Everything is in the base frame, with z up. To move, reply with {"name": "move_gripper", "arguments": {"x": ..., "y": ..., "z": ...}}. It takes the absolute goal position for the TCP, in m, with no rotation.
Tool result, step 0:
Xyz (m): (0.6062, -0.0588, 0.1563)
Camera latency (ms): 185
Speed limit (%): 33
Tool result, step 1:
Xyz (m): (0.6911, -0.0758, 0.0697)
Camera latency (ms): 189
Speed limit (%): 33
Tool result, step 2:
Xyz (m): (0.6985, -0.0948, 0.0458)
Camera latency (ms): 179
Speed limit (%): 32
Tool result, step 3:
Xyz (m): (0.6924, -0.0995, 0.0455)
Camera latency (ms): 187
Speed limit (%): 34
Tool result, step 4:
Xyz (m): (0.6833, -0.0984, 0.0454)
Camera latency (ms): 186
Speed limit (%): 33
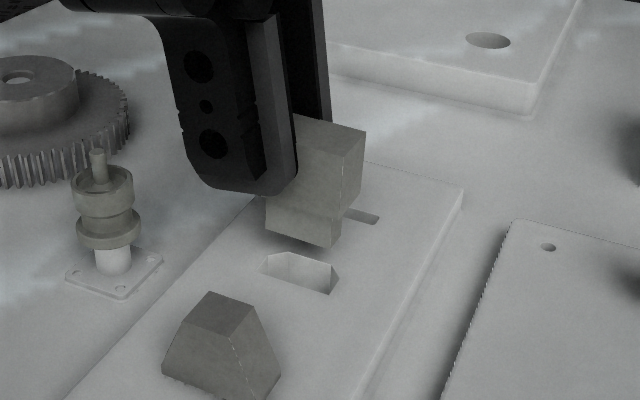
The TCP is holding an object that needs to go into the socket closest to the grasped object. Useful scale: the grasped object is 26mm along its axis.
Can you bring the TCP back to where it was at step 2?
{"name": "move_gripper", "arguments": {"x": 0.6985, "y": -0.0948, "z": 0.0458}}
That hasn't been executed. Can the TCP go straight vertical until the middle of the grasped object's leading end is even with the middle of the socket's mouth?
{"name": "move_gripper", "arguments": {"x": 0.6833, "y": -0.0984, "z": 0.0366}}
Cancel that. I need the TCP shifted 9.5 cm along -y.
{"name": "move_gripper", "arguments": {"x": 0.6833, "y": -0.1934, "z": 0.0454}}
